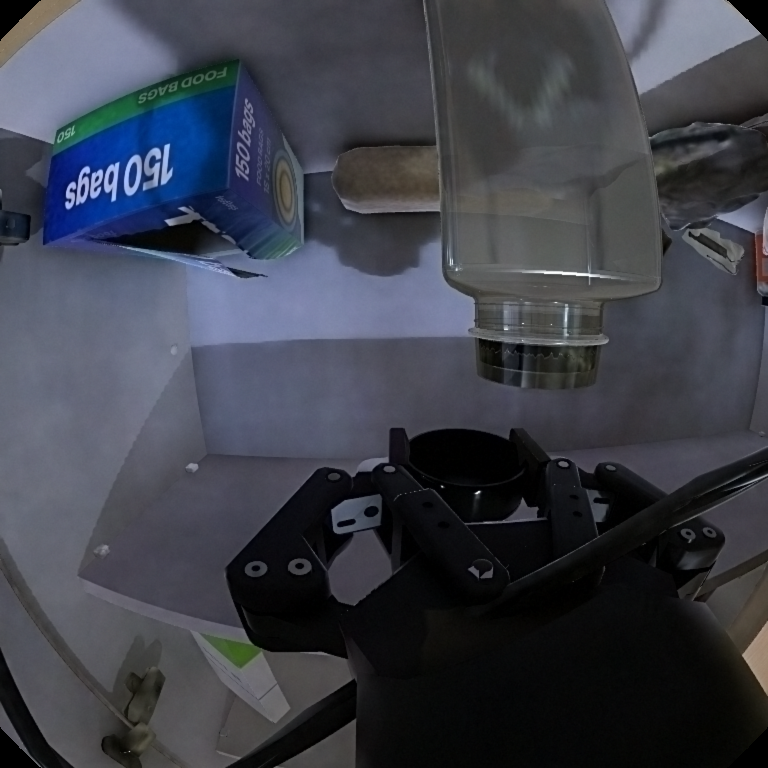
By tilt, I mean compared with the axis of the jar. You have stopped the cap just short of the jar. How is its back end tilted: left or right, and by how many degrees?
Left, 3°

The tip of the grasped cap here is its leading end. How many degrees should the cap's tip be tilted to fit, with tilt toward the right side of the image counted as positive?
-3°

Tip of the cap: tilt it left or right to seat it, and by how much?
Left by 3°

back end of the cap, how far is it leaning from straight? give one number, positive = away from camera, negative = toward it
+2°

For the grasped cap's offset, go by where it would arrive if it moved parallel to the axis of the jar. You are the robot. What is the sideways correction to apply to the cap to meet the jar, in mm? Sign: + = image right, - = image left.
+26.9 mm

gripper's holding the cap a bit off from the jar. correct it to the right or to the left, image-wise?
to the right
